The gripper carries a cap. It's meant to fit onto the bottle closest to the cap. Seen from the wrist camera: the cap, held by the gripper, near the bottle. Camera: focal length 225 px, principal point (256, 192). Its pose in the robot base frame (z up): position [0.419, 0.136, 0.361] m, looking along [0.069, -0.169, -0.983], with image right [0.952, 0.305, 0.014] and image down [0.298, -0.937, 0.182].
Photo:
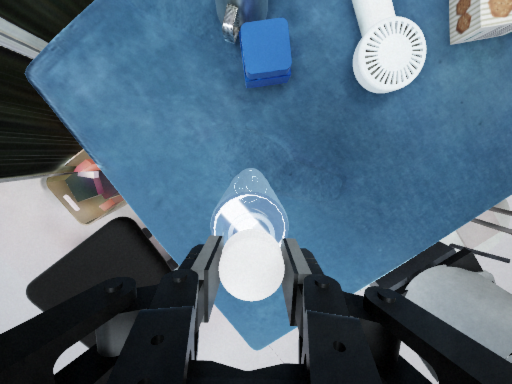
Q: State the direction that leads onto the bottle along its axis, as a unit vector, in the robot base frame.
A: [0.00, 0.00, -1.00]

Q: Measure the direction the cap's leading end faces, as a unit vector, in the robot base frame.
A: [0.03, -0.08, -1.00]

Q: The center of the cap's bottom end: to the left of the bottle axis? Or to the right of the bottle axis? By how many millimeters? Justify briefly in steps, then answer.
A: Leading end at (251, 258), bottle at (251, 236)
Gap along the axis ≈ 30.6 mm
Pushed straight on, it lands at (251, 236)
Its miss has a component of 0.5 px to the right
Scale that way ≈ 1.51 px/mm
Offset = 0.5 / 1.51 = 0.3 mm
Answer: right, 0.3 mm

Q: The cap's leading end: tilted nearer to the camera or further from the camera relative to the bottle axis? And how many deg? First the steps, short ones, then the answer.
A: If it were straight, the cap would be seen about 27° from end-on
It's seen about 22° from end-on
Its tail end leans 27 - 22 = 5° nearer to the camera, so its leading end points further from the camera
Answer: further, 5°

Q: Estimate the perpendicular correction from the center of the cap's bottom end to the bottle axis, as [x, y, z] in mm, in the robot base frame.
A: [-0.3, -0.1, 0.0]

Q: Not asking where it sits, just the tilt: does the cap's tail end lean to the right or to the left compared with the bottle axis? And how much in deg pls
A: 0°

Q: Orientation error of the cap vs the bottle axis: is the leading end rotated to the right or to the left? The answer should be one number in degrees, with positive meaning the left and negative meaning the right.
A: 0

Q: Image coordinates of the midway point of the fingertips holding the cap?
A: (251, 259)

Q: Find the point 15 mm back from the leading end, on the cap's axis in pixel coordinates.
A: (251, 270)

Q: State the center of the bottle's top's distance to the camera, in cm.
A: 15.2 cm

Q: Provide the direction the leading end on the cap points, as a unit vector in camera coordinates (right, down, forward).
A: [-0.02, -0.10, 1.00]

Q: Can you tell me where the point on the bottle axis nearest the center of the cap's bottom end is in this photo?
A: (251, 258)
